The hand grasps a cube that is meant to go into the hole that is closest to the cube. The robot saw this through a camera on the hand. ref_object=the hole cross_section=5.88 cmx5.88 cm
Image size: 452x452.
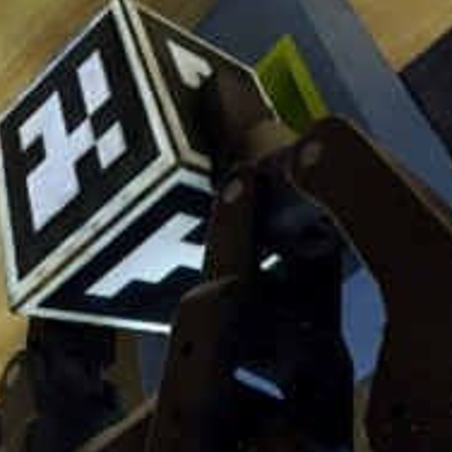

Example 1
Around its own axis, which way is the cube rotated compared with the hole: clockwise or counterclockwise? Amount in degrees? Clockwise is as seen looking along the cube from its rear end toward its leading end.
0°

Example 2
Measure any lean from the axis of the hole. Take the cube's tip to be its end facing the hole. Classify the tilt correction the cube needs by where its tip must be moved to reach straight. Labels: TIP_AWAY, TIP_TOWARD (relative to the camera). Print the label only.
TIP_TOWARD

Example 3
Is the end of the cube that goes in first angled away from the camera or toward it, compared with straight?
away

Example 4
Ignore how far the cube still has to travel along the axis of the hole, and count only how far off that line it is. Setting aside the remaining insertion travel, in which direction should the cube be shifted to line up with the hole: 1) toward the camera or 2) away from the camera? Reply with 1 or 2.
2

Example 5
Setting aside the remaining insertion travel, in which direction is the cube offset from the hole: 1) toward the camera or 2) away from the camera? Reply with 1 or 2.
1
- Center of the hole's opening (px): [247, 173]
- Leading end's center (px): [219, 195]
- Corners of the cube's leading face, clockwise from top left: [133, 176], [253, 68], [333, 220], [181, 336]
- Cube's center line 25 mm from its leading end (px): [159, 174]
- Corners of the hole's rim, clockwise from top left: [282, 51], [344, 185], [208, 308], [177, 163]
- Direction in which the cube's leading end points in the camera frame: [0.64, 0.37, 0.67]
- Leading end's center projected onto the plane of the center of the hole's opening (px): [249, 206]
